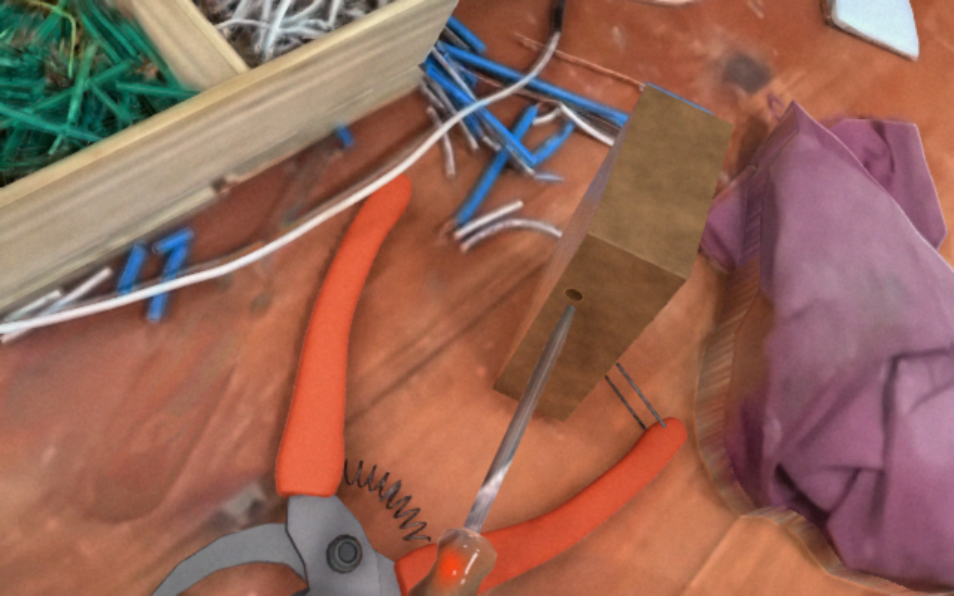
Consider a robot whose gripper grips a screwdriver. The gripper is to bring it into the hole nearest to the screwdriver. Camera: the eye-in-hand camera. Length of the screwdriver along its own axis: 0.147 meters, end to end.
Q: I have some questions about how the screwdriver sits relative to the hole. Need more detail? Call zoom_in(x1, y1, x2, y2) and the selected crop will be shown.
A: zoom_in(440, 210, 610, 380)
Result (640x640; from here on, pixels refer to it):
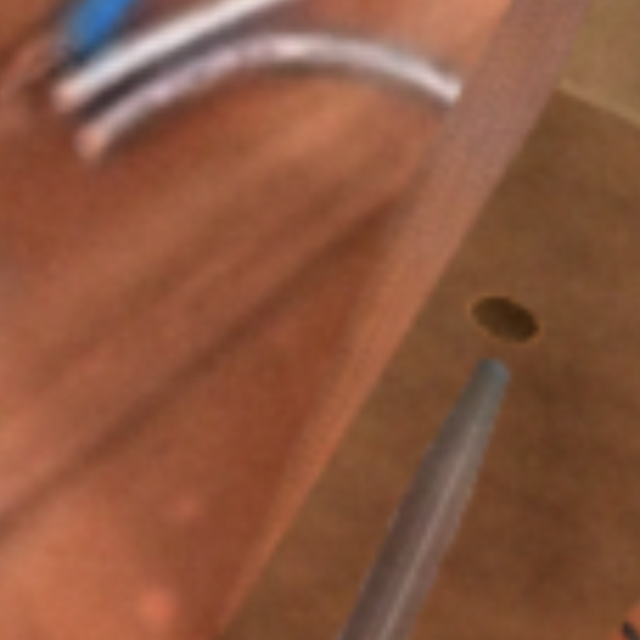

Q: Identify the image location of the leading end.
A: (494, 367)

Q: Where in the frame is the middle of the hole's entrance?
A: (505, 319)

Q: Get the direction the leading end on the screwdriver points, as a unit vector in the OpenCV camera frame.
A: [0.41, -0.82, 0.39]

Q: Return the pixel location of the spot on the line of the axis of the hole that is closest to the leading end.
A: (477, 390)

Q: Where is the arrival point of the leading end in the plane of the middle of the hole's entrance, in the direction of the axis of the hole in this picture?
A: (521, 296)

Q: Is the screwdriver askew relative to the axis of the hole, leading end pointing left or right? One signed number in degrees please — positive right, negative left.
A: 2

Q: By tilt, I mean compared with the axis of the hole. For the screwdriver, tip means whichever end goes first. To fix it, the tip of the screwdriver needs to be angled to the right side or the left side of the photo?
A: It needs to be angled to the left side.

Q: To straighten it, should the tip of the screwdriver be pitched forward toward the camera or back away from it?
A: The tip should be pitched back away from the camera.

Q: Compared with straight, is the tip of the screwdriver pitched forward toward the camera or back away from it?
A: The tip is pitched forward toward the camera.

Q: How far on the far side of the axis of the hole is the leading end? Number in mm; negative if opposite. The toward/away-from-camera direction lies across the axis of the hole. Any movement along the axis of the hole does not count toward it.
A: -3.4
